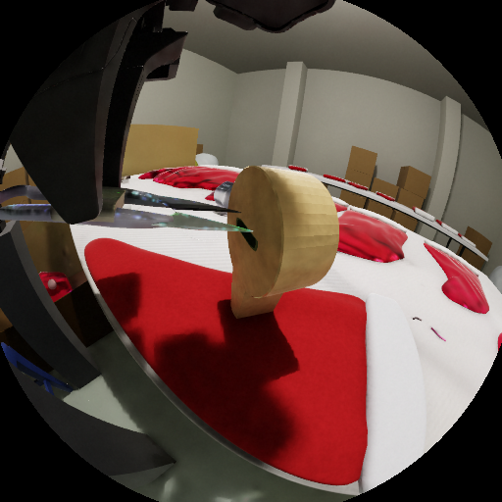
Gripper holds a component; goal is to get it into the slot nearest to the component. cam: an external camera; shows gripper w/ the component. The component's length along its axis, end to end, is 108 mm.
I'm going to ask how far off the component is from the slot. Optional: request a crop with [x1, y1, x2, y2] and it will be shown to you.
[20, 90, 280, 350]
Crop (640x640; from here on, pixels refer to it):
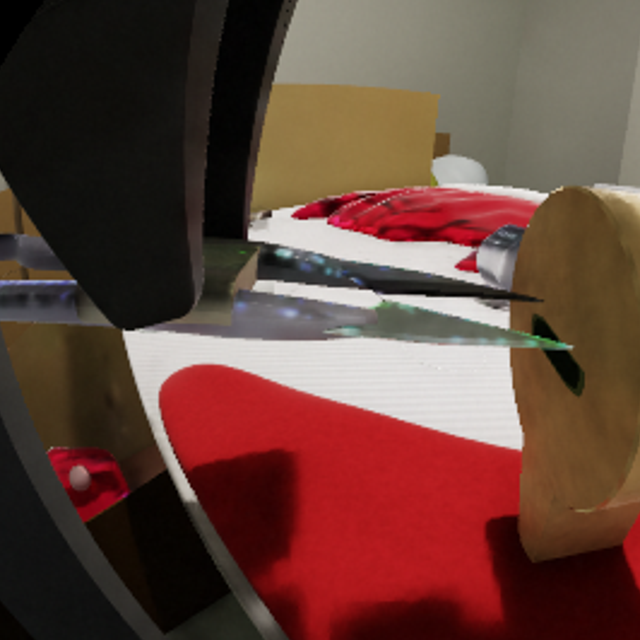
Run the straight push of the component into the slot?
Not yet. Tilt the component's rear end 9° down in the image and 8° away from the camera, pivoting on its leading end. Move the component 4 mm down in the image and 7 mm away from the camera. Then slide it straight in.
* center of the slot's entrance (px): (554, 350)
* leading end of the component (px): (564, 324)
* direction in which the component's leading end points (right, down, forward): [0.84, 0.06, 0.53]
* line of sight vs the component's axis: 59°
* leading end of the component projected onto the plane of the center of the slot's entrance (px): (569, 324)
